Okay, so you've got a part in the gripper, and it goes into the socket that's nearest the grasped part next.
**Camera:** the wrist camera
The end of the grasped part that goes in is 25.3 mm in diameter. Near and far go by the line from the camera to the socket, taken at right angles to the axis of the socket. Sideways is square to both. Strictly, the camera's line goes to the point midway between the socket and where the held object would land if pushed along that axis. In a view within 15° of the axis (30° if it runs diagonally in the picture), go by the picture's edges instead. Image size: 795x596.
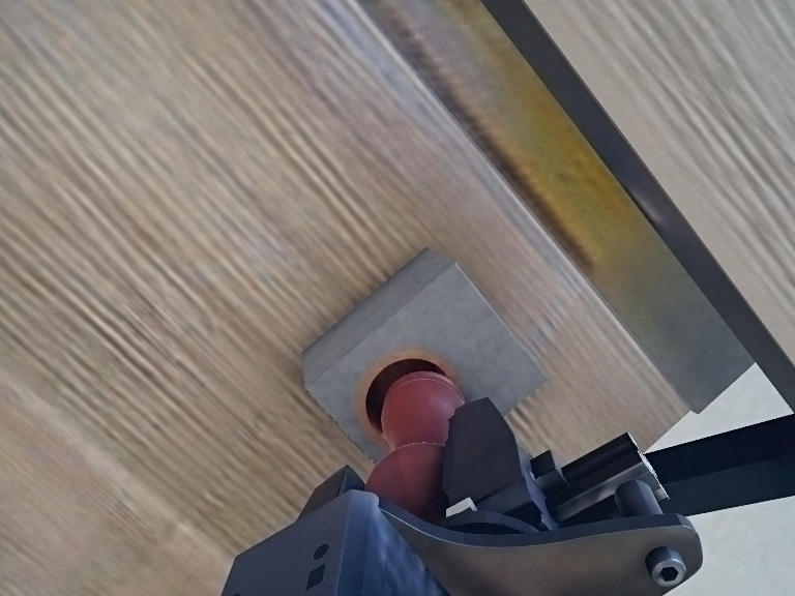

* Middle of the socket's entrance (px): [410, 402]
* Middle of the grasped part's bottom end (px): [424, 406]
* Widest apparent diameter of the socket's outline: 91 px
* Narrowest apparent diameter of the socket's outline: 85 px
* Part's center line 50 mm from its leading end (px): [425, 508]
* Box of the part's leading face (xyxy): [383, 370, 464, 442]
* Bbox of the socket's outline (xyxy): [365, 358, 454, 445]
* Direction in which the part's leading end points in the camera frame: [0.03, -0.33, 0.94]
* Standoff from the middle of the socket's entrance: 4.4 mm
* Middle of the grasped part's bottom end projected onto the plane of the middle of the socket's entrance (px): [421, 402]
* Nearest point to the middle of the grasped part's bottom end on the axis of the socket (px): [413, 407]
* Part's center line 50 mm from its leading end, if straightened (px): [466, 477]

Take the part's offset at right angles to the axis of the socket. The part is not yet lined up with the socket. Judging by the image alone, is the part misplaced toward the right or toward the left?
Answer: Toward the right

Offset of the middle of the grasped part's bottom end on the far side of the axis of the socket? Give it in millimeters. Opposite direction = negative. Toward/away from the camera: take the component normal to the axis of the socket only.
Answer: 1.7

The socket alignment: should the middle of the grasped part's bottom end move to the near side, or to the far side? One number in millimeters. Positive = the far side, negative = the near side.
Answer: -1.7

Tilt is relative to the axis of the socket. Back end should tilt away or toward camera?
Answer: toward

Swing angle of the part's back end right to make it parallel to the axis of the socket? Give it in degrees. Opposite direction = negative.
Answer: 14

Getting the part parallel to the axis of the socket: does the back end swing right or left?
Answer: Right
